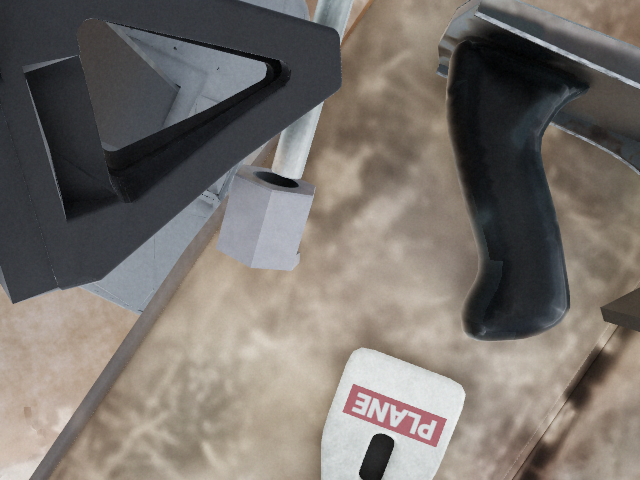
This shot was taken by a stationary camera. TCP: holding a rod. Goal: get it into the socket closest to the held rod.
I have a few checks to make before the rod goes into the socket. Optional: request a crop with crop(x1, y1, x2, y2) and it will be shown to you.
crop(230, 110, 360, 240)
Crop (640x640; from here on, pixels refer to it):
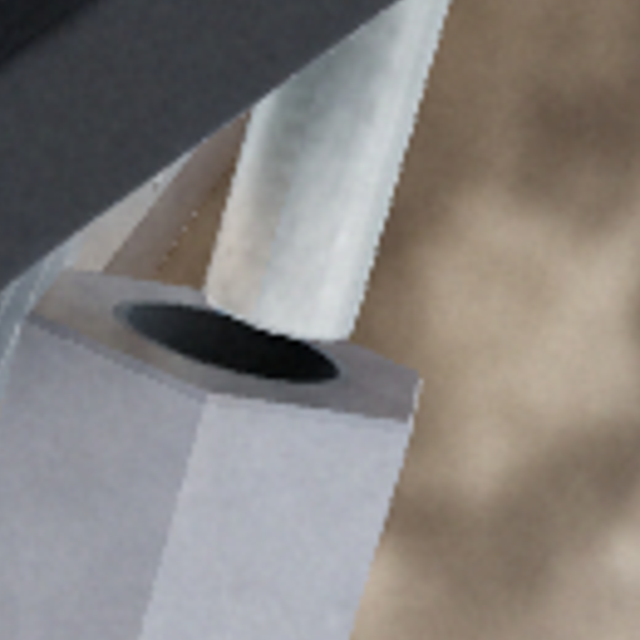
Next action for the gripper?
Shift the rod 1.9 mm to the left and 8.6 mm further from the camera. Then guide it straight in.
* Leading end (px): [273, 324]
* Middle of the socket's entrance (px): [232, 342]
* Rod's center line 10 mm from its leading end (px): [324, 147]
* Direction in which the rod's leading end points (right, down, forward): [-0.29, 0.90, 0.32]
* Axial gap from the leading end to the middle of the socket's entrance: 3.7 mm
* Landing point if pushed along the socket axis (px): [255, 387]
